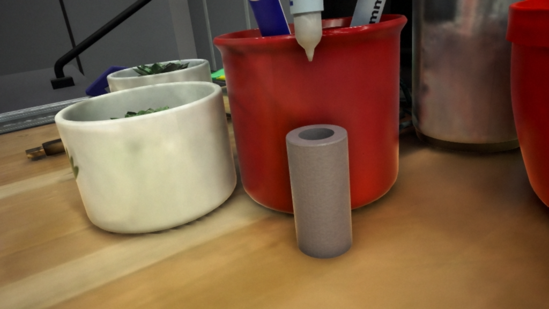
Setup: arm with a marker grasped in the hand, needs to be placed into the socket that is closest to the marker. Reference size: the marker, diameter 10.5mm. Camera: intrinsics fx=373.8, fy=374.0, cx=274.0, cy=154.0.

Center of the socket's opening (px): [316, 133]
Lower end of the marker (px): [310, 61]
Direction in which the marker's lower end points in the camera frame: [0.11, 0.94, 0.33]
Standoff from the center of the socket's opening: 27 mm
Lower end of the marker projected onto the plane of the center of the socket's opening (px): [316, 137]
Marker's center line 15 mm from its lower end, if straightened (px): [306, 12]
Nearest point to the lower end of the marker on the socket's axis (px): [310, 59]

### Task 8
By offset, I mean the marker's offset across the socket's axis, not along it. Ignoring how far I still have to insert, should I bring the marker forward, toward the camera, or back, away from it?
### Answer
I should bring it back.

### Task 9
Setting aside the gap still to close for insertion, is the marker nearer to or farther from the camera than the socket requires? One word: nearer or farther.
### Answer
nearer

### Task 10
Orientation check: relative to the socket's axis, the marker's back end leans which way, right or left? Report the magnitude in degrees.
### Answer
Right, 0.3 degrees
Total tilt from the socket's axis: 2.3 degrees
